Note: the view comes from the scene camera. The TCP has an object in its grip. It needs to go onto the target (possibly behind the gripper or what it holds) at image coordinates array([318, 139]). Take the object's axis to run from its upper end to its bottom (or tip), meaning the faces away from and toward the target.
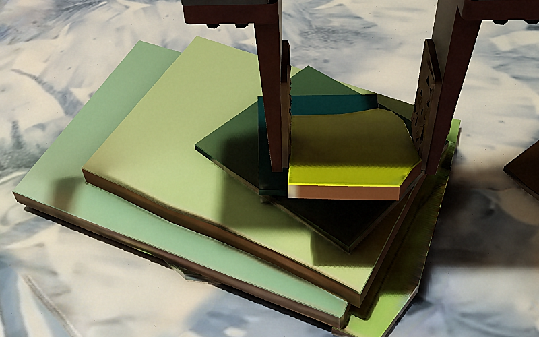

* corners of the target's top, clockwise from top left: [257, 95], [378, 93], [391, 192], [250, 192]
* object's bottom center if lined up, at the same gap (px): [318, 110]
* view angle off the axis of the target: 45°

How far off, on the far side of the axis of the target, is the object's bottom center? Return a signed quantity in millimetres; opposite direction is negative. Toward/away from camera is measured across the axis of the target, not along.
-22.8

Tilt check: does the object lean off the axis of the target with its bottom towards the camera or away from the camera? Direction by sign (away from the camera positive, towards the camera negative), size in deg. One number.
-22

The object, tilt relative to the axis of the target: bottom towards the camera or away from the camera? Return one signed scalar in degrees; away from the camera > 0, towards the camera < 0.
-22
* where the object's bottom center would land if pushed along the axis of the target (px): [349, 183]
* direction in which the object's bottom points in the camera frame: [0.05, 0.93, 0.36]
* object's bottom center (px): [351, 153]
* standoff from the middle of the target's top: 16.0 mm
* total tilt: 22°
